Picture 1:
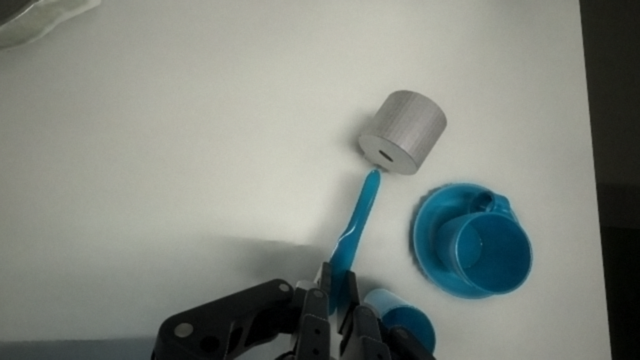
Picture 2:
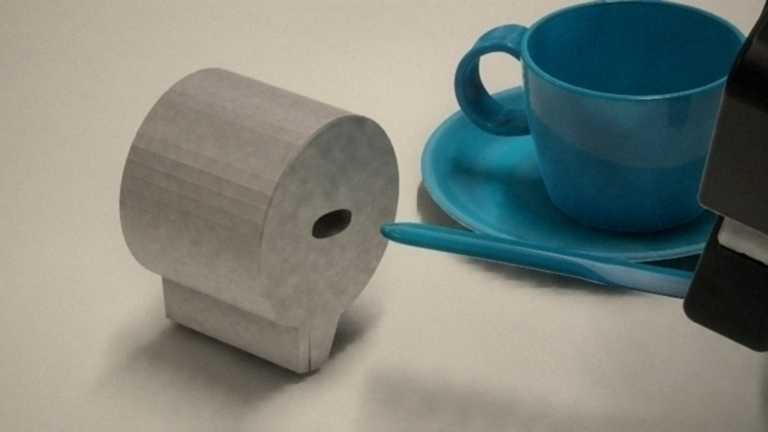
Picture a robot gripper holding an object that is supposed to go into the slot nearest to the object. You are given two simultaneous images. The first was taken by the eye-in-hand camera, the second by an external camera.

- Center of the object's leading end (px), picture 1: [376, 170]
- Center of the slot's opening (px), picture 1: [386, 156]
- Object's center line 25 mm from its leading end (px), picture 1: [365, 200]
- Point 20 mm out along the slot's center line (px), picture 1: [372, 176]
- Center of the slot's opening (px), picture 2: [332, 223]
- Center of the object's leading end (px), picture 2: [382, 228]
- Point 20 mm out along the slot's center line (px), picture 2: [400, 249]
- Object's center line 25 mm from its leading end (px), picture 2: [483, 247]
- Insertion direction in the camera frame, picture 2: [-0.79, -0.29, 0.54]
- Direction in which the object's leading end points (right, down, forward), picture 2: [-0.90, -0.16, 0.39]
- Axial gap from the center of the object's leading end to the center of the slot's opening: 15.2 mm
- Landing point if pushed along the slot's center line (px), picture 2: [331, 209]
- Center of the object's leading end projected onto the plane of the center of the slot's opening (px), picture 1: [387, 154]

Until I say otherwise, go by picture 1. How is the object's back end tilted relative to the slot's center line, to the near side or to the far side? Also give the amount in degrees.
0.0°

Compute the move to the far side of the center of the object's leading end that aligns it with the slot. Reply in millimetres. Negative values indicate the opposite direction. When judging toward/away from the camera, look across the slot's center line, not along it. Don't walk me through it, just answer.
+3.8

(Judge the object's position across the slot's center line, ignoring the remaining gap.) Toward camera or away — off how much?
3.8 mm toward the camera.

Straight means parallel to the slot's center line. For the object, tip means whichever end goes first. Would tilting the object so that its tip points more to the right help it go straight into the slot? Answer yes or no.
yes

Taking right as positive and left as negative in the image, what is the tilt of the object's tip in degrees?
-13.1°

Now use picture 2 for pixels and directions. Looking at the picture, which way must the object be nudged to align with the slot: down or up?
Down

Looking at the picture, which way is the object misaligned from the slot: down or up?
Up
